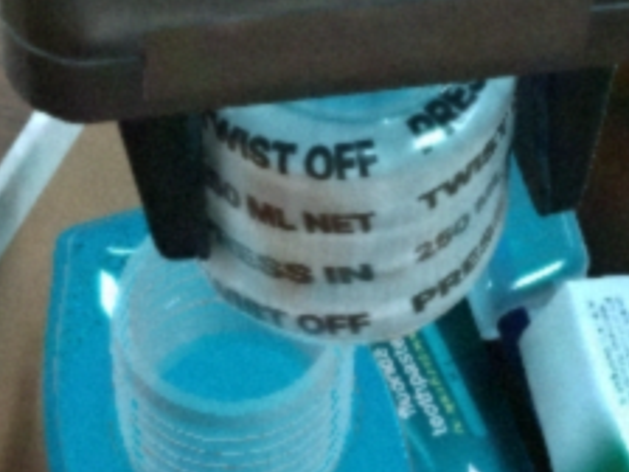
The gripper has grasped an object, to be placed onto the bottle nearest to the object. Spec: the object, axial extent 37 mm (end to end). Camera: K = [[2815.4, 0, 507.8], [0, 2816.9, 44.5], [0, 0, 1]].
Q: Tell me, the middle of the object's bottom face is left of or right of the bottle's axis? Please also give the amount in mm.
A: Right, 10.8 mm

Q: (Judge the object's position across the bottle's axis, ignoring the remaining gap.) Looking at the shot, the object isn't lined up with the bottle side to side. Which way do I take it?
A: Left

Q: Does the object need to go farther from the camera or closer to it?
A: Closer to the camera, by 9.0 mm.

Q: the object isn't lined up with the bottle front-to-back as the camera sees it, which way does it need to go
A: forward, toward the camera
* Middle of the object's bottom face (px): [341, 214]
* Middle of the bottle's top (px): [232, 306]
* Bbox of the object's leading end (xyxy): [186, 82, 496, 352]
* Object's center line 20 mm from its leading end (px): [347, 111]
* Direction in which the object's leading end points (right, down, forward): [-0.08, 0.53, 0.84]
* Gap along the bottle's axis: 2.8 mm
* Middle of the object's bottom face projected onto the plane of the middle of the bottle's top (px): [341, 227]
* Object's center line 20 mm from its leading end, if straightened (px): [347, 111]
